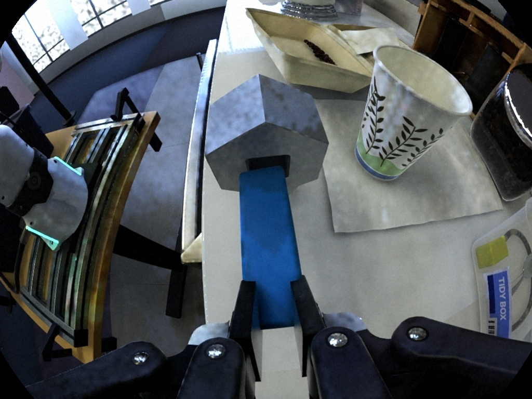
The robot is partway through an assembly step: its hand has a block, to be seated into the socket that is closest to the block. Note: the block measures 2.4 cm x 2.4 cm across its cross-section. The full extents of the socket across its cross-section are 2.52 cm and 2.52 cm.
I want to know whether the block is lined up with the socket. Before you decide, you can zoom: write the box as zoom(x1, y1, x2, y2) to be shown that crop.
zoom(140, 80, 390, 330)
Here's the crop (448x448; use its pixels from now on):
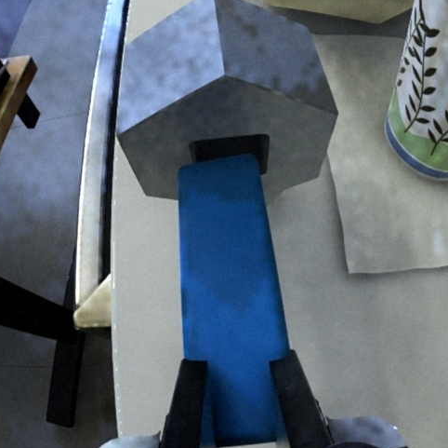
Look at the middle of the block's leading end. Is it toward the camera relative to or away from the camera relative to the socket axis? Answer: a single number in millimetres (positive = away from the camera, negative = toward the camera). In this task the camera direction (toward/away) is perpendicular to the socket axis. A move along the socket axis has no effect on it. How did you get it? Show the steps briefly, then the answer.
Leading end at (221, 181), socket at (230, 159)
Gap along the axis ≈ 8.1 mm
Pushed straight in, it lands at (219, 159)
Its miss has a component of 0.8 px toward the camera
Scale that way ≈ 1.64 px/mm
Offset = 0.8 / 1.64 = 0.5 mm
So: -0.5
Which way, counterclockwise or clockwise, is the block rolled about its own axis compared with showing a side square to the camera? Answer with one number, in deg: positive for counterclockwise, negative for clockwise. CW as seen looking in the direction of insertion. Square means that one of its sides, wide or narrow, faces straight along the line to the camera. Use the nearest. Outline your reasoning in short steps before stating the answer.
Across its leading end, its midline runs from (185, 187) to (258, 175)
Square to the camera, that would run from (185, 185) to (258, 177)
So it's rolled about 5° counterclockwise
So: 5
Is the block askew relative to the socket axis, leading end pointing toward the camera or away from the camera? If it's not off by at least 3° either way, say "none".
away
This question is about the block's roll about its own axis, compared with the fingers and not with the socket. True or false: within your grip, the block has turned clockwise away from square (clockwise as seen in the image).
False
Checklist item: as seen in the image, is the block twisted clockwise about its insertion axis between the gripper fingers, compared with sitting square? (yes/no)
No
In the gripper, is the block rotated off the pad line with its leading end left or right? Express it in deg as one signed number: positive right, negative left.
-1
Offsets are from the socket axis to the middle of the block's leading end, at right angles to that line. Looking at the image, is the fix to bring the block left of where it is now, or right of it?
The fix is to bring it right.
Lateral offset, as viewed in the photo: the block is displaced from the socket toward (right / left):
Left
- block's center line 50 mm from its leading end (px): (238, 336)
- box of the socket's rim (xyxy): [187, 132, 270, 182]
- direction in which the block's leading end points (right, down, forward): [-0.09, -0.82, 0.56]
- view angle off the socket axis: 57°
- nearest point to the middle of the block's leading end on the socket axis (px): (233, 180)
